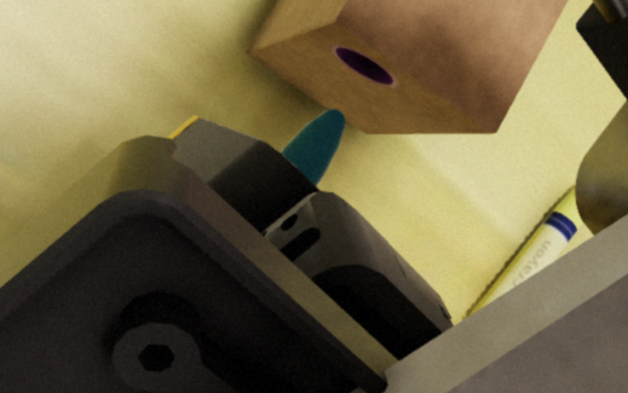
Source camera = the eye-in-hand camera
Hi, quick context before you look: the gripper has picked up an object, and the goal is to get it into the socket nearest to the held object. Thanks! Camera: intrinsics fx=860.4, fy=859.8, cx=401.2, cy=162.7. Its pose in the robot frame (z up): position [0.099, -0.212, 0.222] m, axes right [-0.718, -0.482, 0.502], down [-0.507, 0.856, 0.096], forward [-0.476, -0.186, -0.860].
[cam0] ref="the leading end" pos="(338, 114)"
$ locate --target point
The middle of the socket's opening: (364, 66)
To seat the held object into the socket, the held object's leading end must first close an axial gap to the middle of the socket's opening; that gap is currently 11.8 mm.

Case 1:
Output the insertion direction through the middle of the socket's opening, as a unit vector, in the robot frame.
[0.00, -1.00, 0.00]
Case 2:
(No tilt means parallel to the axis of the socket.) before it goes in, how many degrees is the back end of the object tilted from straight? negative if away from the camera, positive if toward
+12°
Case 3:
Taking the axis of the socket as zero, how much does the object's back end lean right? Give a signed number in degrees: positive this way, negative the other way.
-5
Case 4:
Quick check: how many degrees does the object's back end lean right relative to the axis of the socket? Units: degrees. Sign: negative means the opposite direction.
-5
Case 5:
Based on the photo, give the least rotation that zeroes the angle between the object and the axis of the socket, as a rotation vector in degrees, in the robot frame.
[-8, 0, 10]
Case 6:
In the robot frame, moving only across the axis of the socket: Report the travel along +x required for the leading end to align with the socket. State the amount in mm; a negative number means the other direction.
0
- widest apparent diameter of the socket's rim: 66 px
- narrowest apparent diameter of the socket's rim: 17 px
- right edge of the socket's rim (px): (392, 83)
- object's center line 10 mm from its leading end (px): (311, 150)
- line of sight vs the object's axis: 67 deg
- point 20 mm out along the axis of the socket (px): (317, 146)
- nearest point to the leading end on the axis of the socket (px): (336, 113)
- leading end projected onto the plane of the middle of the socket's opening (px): (365, 67)
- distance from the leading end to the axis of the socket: 0 mm
